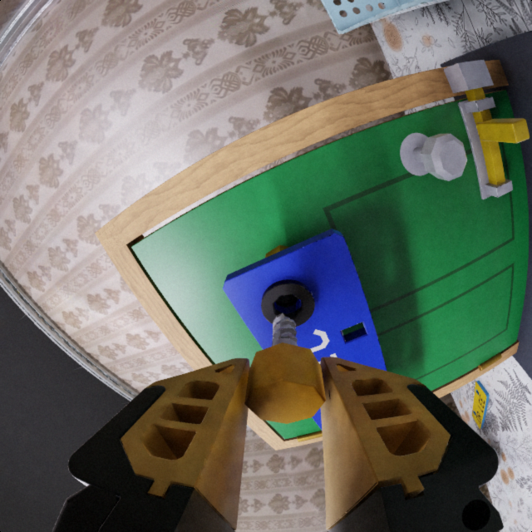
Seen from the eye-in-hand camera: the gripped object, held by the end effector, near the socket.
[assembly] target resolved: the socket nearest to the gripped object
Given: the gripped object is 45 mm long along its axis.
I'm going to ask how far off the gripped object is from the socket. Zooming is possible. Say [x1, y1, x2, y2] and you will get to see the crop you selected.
[190, 270, 320, 400]
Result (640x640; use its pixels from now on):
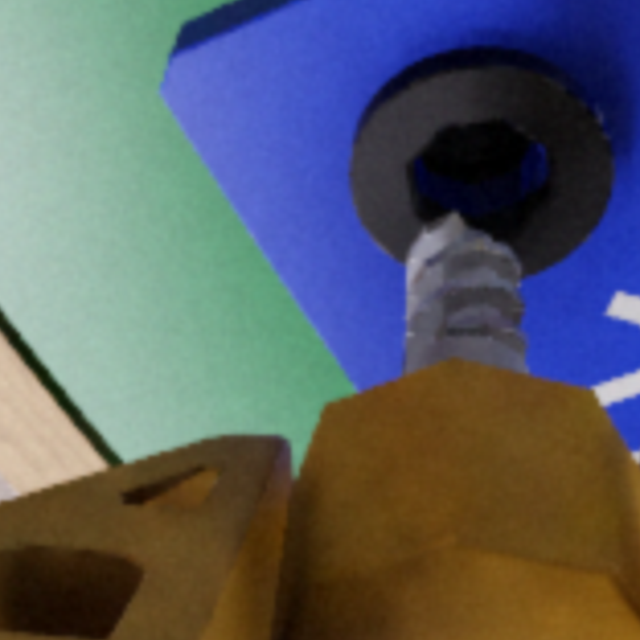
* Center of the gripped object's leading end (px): [463, 252]
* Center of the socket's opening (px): [481, 182]
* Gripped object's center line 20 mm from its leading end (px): [465, 404]
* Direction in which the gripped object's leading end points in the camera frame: [0.05, -0.42, 0.91]
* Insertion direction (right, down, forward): [0.04, -0.42, 0.91]
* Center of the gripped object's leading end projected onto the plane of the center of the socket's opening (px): [463, 235]
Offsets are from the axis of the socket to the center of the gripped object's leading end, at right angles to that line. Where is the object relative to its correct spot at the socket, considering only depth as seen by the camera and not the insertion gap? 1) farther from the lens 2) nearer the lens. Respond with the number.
1
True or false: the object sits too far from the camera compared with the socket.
True
